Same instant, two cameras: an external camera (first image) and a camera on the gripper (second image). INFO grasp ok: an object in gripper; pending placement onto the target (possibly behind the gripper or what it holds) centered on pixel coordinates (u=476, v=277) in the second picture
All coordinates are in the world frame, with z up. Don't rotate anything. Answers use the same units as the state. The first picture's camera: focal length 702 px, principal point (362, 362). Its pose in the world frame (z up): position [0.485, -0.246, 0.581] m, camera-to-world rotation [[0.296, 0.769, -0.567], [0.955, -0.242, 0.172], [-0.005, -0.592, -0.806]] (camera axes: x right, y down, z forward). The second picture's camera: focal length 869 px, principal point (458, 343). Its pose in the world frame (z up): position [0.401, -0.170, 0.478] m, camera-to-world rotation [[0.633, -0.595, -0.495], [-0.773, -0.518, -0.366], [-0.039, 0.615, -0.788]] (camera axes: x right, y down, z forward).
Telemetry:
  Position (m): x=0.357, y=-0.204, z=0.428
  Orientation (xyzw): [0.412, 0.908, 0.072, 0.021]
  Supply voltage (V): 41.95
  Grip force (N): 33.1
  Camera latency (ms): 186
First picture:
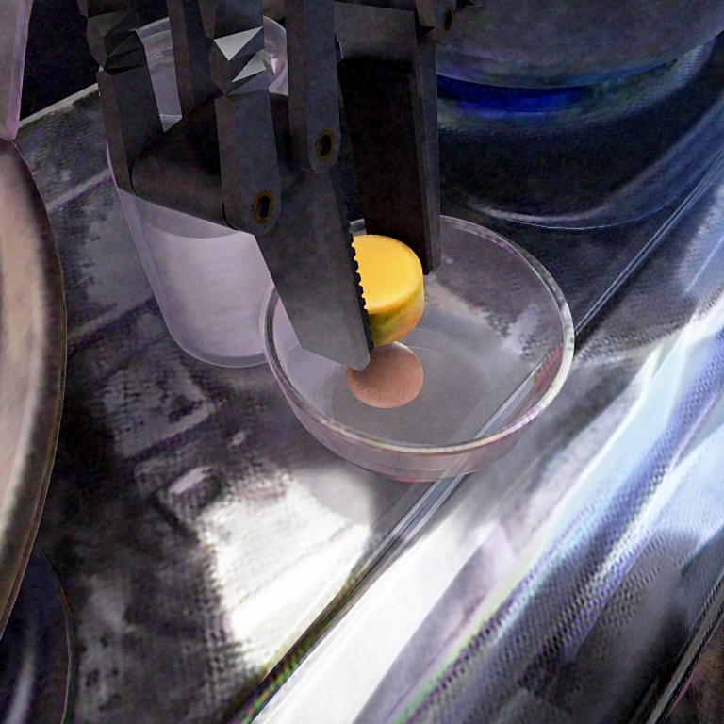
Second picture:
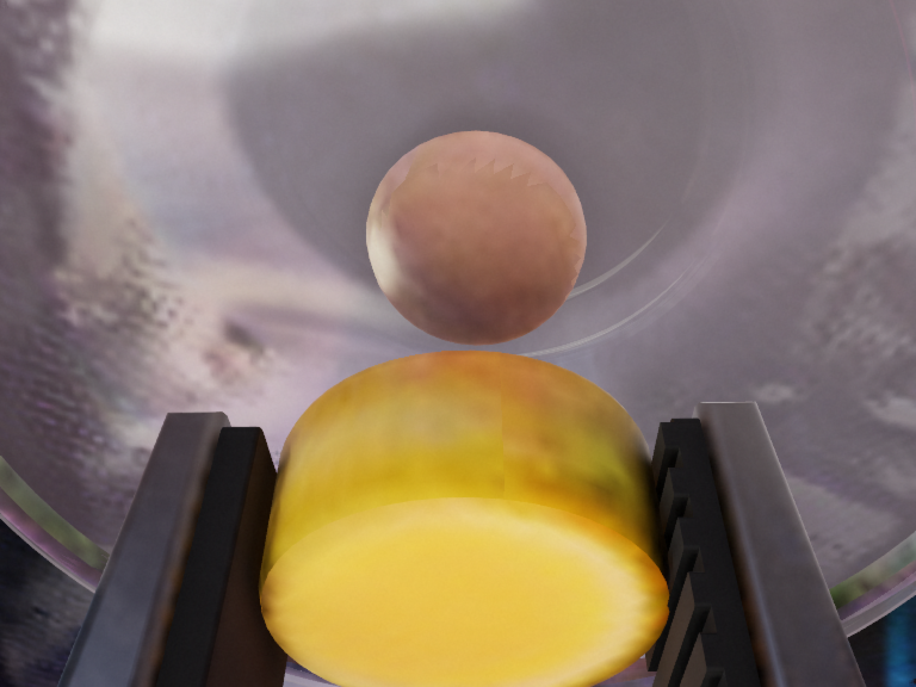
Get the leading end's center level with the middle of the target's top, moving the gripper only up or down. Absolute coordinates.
x=0.357, y=-0.204, z=0.405
